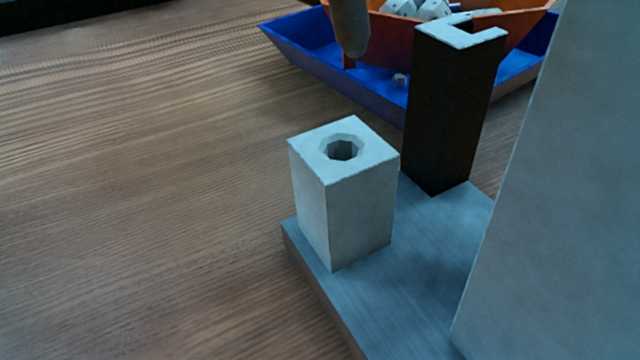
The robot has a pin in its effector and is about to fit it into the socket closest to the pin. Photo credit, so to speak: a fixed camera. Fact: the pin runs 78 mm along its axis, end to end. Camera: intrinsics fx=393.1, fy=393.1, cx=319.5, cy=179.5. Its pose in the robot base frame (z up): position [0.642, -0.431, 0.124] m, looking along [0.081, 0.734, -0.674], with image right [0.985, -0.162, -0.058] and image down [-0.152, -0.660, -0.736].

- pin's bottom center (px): (355, 53)
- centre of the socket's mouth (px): (341, 146)
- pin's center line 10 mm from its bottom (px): (349, 15)
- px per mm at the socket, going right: 3.5
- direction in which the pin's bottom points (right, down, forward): [0.21, 0.58, 0.79]

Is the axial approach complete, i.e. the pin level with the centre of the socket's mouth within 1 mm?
no
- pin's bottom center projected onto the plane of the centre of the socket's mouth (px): (355, 147)
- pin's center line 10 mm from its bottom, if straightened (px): (356, 10)

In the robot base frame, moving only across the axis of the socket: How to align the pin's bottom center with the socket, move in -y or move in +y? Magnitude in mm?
+y, 2 mm

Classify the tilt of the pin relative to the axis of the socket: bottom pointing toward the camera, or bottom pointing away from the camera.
away

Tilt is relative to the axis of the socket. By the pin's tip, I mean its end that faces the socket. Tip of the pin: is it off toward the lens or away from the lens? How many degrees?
Away from the lens, 12°

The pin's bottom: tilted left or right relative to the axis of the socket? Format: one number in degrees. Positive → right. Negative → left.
8

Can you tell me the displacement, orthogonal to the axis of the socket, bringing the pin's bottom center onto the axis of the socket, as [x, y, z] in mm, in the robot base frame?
[-3.8, 1.5, 0.0]

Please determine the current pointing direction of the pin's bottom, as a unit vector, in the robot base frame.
[0.18, 0.17, -0.97]

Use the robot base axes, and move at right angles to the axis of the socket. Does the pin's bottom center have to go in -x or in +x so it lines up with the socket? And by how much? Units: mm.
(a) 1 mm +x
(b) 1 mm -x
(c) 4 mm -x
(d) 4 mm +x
c

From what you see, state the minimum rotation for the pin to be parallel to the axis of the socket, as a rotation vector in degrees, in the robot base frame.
[-10, 10, 0]
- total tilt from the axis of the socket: 14°
